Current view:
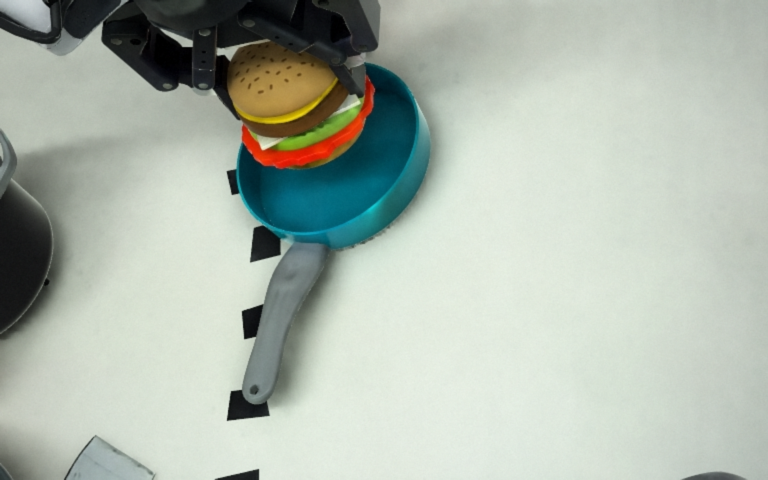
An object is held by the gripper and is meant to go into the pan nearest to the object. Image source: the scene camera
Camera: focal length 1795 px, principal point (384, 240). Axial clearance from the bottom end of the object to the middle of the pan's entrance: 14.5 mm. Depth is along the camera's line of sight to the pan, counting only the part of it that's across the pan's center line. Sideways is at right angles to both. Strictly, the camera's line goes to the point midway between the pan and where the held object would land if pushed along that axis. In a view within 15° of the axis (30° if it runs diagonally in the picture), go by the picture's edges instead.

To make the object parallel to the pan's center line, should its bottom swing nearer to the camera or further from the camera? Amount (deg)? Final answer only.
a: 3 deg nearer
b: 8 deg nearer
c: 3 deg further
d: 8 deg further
d
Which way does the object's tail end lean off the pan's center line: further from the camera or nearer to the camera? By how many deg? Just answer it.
Further, 8 deg
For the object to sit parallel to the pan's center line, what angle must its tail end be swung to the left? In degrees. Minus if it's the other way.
8
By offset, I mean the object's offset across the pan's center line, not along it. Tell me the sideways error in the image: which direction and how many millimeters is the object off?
Right, 1.3 mm
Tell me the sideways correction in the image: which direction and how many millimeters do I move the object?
Left, 1.3 mm
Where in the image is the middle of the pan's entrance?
(325, 146)
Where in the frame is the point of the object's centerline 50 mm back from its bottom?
(281, 68)
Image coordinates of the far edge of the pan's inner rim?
(280, 91)
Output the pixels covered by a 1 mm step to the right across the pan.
1.8
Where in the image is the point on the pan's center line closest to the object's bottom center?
(314, 132)
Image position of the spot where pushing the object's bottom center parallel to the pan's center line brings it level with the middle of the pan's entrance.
(327, 144)
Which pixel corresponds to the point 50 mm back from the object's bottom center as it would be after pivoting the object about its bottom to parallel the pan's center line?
(276, 83)
